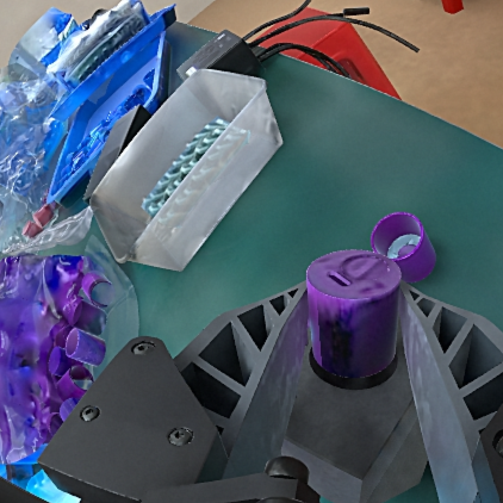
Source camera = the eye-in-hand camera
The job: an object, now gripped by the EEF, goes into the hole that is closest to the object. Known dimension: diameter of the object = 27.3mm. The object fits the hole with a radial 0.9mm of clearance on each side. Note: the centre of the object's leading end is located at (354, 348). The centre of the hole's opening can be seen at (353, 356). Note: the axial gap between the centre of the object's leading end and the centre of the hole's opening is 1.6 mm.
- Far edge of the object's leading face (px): (355, 322)
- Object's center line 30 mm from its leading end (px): (353, 272)
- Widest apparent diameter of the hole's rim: 89 px
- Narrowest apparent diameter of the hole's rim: 61 px
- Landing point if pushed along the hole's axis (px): (354, 351)
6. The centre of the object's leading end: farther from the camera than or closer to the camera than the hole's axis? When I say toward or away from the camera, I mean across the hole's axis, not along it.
Farther
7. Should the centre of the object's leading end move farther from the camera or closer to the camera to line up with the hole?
Closer
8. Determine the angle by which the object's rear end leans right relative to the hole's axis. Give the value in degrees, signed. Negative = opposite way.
-3.0
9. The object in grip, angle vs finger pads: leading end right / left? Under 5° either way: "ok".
ok
